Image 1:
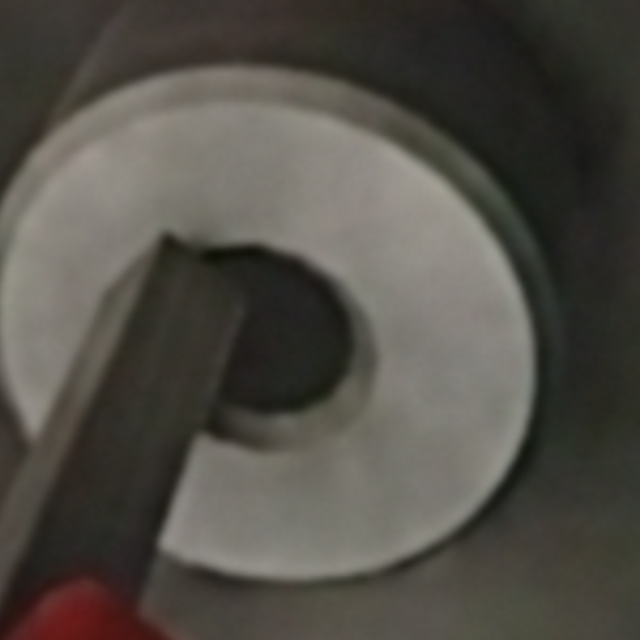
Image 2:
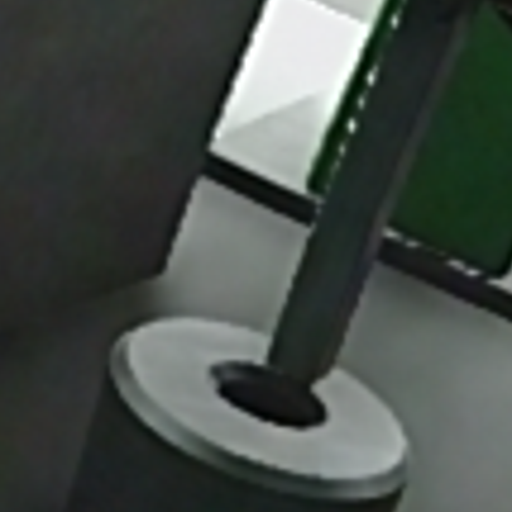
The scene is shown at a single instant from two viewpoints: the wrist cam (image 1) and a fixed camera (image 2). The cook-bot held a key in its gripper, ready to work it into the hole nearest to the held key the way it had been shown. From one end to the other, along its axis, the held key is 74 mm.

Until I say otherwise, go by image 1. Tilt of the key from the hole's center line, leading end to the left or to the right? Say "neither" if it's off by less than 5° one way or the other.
neither
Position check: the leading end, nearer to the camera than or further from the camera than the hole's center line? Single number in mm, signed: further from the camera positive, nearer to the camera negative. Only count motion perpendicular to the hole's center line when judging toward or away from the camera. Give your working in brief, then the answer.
Image 1: leading end at [176, 291], hole at [259, 349]
Image 2: leading end at [296, 370], hole at [267, 394]
Let g be the gap along the axis, d the offset away from image 1's camera, and s the offset to the right in image 1
s ≈ -7.1 mm
In image 1 it looks -2.0 mm out along the axis: 0.54 g + 0.84 d + 0.03 s = -2.0
In image 2 it looks 4.6 mm out along the axis: 0.91 g - 0.03 d - 0.4 s = 4.6
Solving: g = 1.8 mm, d = -3.3 mm
Answer: -3.3
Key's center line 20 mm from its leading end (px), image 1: [111, 448]
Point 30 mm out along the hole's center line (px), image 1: [178, 602]
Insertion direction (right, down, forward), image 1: [0.23, -0.33, 0.92]
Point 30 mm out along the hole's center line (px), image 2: [346, 194]
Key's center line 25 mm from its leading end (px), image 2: [357, 208]
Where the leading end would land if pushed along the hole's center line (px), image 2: [292, 381]
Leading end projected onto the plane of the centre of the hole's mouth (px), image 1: [181, 279]
